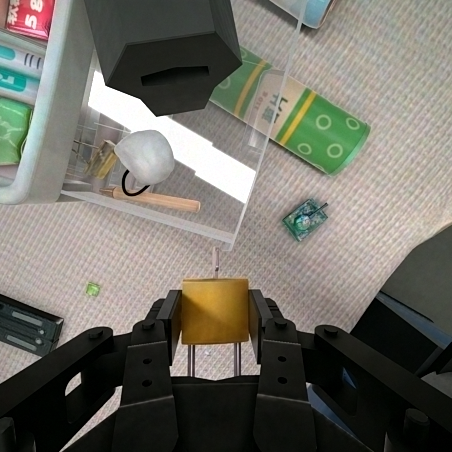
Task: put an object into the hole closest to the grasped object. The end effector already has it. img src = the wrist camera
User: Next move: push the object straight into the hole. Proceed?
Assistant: No. Swing the object's tail end 13 degrees right and 13 degrees to the far side, pivoting on its leading end. Shift the object 10.9 mm to the far side. Then push it straight in.
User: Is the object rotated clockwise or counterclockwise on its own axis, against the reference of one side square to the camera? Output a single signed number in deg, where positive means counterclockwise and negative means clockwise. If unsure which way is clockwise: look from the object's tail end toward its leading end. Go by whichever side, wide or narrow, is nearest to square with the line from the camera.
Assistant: -7
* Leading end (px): (215, 246)
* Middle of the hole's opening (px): (176, 75)
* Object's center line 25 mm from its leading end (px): (215, 290)
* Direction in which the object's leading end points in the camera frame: [0.00, -0.99, 0.13]
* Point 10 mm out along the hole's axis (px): (179, 93)
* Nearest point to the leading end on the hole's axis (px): (213, 244)
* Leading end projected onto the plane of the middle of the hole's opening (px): (176, 65)
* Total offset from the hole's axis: 11.0 mm
